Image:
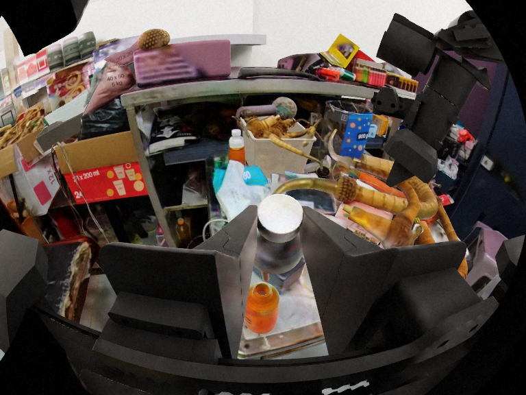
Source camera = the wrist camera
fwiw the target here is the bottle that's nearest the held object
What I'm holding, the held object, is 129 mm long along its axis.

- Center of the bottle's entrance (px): (262, 289)
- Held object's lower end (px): (265, 278)
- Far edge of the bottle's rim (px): (262, 283)
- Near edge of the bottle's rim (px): (261, 295)
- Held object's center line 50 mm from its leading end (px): (268, 263)
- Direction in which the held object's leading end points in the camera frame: [-0.03, 0.58, 0.82]
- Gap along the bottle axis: 24 mm
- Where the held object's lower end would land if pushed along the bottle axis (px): (265, 289)
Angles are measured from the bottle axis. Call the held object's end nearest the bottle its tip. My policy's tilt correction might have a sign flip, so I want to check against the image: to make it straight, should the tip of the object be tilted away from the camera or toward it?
The tip should be tilted toward the camera.
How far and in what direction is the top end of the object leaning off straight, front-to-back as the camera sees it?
17° toward the camera
